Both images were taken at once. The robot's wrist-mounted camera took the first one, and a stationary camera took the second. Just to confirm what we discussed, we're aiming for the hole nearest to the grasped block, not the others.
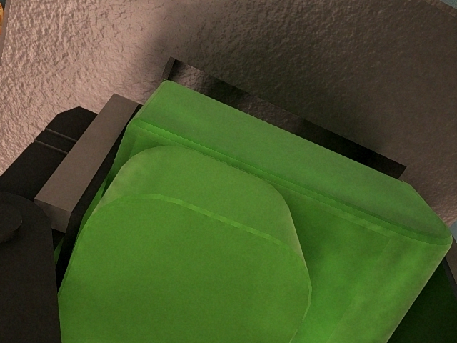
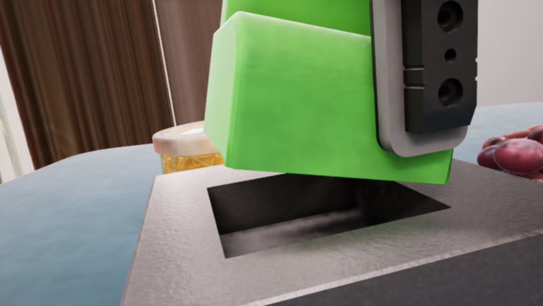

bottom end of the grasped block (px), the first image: (235, 243)
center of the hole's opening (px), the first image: (237, 207)
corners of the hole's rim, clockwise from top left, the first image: (169, 56), (407, 167), (286, 315), (98, 240)
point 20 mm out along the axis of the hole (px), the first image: (229, 257)
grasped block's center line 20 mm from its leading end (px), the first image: (237, 289)
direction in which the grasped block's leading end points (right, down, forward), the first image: [0.00, -0.34, 0.94]
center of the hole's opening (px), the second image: (306, 195)
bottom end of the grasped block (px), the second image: (304, 153)
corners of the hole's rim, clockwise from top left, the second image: (206, 187), (350, 161), (452, 207), (225, 259)
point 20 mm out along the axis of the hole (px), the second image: (300, 139)
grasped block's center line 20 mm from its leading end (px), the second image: (313, 93)
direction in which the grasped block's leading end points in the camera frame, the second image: [-0.13, 0.98, 0.16]
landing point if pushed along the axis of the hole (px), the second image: (309, 196)
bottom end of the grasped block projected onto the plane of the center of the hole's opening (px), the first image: (241, 207)

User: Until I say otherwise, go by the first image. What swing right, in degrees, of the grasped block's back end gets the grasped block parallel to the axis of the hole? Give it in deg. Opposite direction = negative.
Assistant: -5

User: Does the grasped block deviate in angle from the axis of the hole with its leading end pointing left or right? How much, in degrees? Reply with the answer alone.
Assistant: 5° left

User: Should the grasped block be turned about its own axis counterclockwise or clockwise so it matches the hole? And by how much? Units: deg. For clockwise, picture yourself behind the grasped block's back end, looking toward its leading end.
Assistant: 1° clockwise

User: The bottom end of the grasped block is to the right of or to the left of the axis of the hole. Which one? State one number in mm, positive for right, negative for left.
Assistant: 1.0

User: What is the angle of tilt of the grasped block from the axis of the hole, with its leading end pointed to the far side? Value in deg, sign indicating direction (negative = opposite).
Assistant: 14

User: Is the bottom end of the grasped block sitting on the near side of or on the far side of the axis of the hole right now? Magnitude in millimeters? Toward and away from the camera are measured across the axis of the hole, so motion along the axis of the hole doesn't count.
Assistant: 0.4 mm to the near side

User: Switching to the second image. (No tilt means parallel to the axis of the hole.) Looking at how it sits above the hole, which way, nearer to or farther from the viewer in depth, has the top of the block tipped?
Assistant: Away from the viewer

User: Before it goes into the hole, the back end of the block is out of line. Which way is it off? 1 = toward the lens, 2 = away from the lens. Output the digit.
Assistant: 2

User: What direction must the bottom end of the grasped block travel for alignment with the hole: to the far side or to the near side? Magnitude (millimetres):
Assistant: 0.6 mm to the far side

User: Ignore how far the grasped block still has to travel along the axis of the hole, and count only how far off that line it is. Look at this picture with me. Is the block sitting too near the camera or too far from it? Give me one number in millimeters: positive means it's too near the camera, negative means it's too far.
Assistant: +0.6 mm

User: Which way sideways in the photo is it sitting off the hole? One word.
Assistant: right

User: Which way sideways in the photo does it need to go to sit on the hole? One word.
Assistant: left
